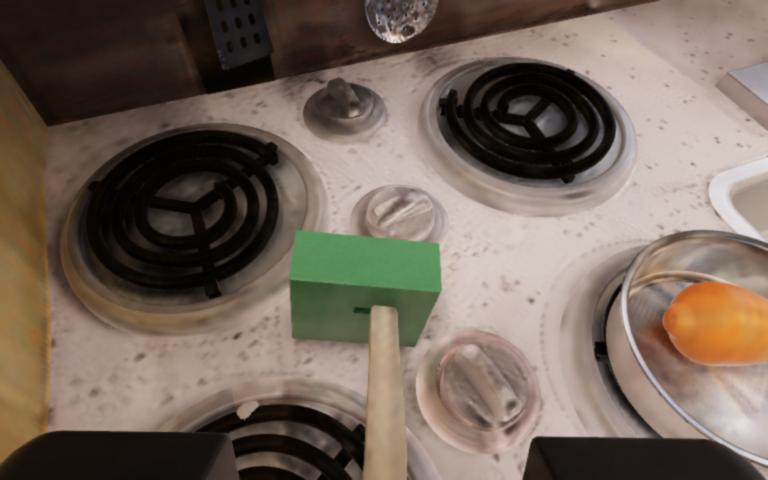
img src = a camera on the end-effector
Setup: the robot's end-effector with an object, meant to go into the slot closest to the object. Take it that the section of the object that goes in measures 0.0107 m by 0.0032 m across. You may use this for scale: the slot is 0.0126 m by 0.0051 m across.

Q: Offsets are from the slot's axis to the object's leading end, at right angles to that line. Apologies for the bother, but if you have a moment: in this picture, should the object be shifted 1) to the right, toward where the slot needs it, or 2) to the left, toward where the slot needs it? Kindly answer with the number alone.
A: 2
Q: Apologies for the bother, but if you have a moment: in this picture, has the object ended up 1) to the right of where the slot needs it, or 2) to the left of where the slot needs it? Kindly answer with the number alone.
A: 1
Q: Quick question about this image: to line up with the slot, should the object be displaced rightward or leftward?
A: It should be displaced leftward.
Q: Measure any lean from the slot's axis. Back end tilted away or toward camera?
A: toward
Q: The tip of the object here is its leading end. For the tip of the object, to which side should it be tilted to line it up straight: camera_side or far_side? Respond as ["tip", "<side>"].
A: ["tip", "camera_side"]
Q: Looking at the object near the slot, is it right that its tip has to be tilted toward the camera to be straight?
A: Yes
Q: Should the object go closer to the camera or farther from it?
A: Farther
